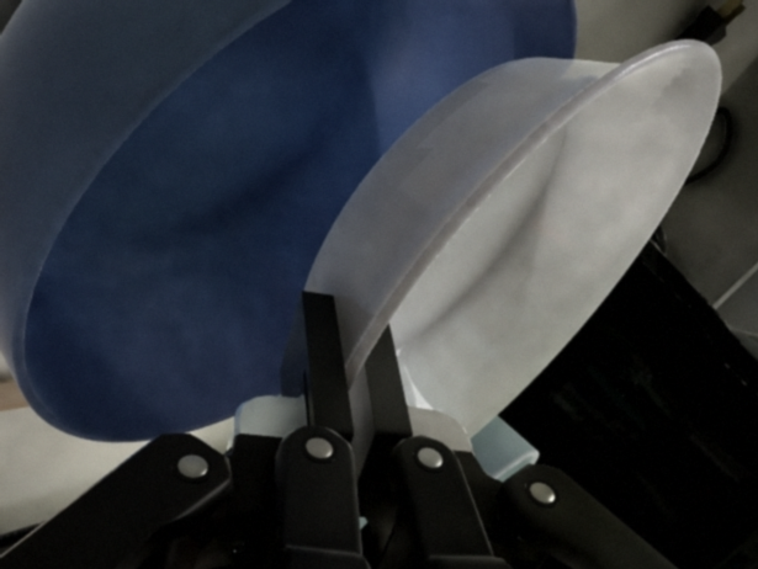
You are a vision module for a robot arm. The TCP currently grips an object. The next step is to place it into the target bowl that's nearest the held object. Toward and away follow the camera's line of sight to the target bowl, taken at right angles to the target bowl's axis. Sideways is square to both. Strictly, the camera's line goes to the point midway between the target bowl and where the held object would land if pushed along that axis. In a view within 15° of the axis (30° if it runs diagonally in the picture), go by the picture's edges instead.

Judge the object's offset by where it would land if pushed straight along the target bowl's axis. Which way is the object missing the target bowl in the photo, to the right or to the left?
It's missing it to the right.
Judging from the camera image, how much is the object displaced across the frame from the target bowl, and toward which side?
21.5 mm toward the right
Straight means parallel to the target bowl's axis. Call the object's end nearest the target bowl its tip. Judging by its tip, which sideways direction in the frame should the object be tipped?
Right
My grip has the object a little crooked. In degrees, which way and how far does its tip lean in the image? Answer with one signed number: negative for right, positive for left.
6°
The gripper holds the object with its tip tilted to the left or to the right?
The tip is tilted to the left.
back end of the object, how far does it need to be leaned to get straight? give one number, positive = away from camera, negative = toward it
+2°
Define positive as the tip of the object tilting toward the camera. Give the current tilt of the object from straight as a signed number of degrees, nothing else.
-2
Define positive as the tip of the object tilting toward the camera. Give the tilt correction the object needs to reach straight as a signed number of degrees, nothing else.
2
